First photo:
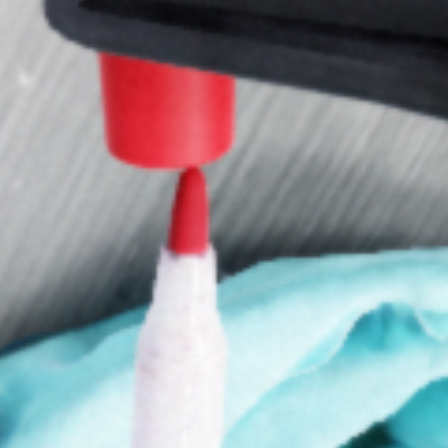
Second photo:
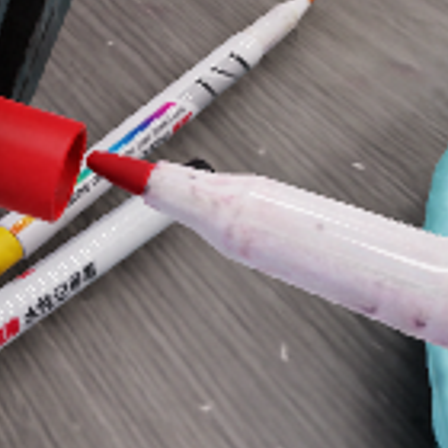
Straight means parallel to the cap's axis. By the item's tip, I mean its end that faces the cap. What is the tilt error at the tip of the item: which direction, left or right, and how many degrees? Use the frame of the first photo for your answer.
Right, 5°
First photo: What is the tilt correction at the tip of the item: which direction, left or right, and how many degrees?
Left, 5°
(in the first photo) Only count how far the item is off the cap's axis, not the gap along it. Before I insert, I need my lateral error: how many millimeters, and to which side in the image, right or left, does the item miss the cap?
1.8 mm, right
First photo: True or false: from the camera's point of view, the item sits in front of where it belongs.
True
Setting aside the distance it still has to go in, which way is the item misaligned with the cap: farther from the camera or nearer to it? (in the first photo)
Nearer
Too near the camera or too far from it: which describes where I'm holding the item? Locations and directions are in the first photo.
Too near the camera.
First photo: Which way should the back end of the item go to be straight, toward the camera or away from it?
Away from the camera, by 7°.
